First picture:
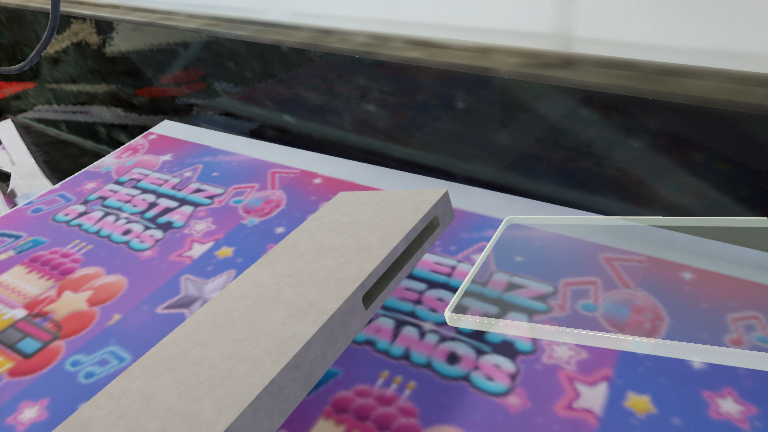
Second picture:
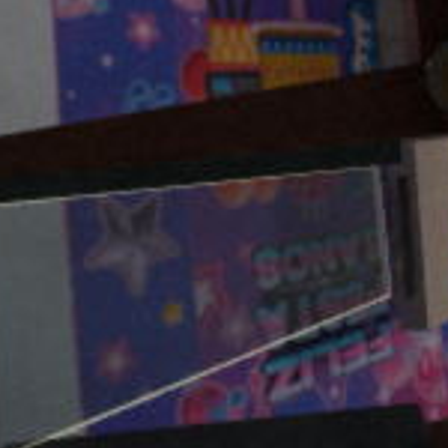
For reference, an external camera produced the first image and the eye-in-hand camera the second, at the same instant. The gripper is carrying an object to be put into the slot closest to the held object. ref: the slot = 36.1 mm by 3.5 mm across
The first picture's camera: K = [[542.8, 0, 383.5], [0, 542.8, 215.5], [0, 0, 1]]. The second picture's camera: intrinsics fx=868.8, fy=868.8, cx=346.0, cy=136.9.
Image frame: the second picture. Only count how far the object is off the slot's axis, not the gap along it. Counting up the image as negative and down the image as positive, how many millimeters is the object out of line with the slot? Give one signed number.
-4 mm

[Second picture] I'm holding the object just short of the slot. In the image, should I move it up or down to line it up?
down

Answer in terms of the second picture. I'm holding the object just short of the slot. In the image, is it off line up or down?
up

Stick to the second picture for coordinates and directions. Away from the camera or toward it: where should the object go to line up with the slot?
Away from it

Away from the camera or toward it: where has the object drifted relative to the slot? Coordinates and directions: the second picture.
Toward it

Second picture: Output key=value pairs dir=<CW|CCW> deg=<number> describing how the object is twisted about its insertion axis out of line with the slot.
dir=CCW deg=2

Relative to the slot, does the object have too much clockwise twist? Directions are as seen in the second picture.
No.
